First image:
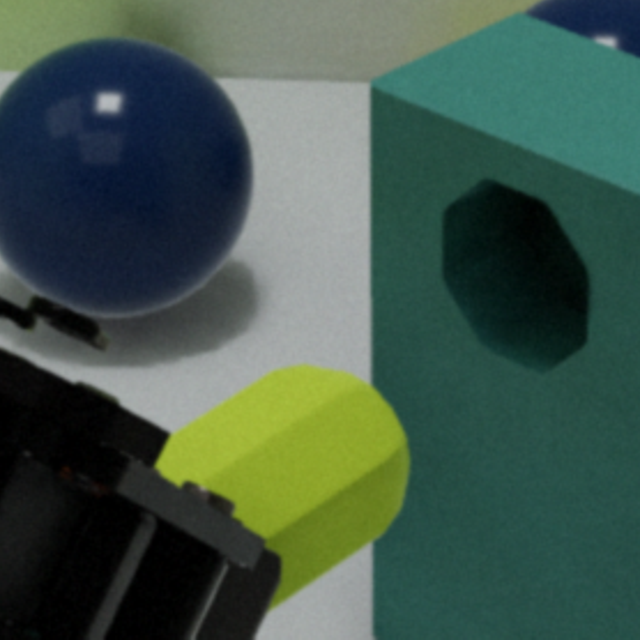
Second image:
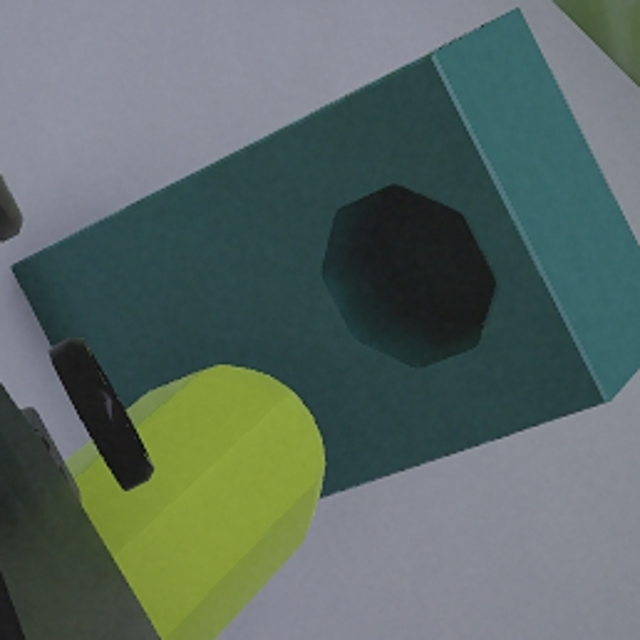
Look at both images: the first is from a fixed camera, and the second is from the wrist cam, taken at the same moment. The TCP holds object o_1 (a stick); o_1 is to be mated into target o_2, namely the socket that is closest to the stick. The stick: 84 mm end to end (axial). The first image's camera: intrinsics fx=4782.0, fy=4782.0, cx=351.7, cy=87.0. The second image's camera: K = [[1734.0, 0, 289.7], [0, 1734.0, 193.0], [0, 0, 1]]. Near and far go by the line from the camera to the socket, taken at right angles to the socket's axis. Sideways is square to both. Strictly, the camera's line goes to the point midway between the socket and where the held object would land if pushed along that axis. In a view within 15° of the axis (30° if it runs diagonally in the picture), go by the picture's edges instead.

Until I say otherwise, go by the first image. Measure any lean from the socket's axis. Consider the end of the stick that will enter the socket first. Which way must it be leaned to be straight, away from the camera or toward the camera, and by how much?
Toward the camera, 2°
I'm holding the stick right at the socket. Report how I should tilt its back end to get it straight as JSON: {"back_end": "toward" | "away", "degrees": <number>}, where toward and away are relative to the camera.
{"back_end": "away", "degrees": 2}
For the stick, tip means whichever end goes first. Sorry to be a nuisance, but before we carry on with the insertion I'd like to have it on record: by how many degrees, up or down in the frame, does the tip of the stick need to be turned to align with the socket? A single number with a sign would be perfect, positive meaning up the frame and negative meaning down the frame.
-4°
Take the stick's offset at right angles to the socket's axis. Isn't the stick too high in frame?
No
